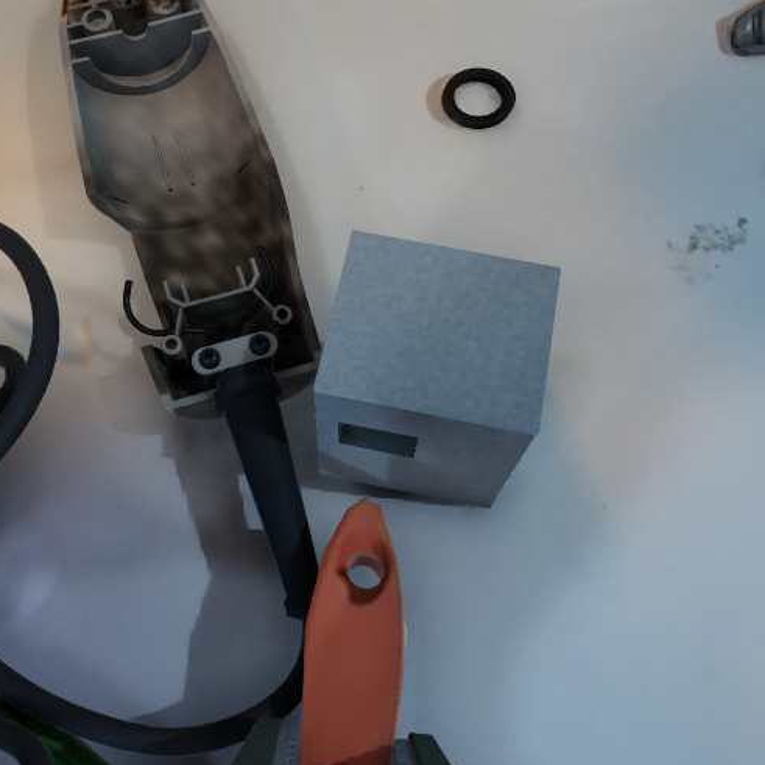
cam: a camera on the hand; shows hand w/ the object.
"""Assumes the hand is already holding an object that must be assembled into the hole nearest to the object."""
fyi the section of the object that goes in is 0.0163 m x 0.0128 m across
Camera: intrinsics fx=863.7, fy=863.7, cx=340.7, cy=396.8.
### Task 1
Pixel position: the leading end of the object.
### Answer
(366, 508)
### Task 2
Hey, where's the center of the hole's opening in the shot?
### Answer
(377, 440)
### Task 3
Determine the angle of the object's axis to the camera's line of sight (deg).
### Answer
71°
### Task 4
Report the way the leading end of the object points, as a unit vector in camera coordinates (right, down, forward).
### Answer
[0.13, -0.89, 0.44]
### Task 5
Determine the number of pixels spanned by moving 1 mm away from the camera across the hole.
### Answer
1.5
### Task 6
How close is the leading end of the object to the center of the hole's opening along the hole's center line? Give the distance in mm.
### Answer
14.7 mm
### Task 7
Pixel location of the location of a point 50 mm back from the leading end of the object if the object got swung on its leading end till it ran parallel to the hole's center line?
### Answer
(316, 750)
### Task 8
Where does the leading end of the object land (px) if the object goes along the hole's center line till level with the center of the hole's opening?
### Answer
(379, 445)
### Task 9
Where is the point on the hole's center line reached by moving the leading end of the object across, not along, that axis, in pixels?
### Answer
(363, 503)
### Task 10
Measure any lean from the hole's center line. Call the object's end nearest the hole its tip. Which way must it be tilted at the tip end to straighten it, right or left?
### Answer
right
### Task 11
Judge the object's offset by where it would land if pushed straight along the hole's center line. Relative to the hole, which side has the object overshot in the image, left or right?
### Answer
Right
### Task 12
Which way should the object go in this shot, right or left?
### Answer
It should go left.
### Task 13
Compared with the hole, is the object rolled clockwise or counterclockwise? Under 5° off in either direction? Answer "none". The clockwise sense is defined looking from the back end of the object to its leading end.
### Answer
none
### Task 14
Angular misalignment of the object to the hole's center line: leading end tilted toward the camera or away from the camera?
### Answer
away
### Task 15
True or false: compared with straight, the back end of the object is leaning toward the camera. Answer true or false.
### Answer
true
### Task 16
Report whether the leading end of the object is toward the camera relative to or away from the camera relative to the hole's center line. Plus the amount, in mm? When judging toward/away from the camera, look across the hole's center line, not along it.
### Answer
away, 3.3 mm
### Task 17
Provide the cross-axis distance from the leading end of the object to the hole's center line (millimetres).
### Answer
3.3 mm
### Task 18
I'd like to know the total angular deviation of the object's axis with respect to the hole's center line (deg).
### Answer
6°
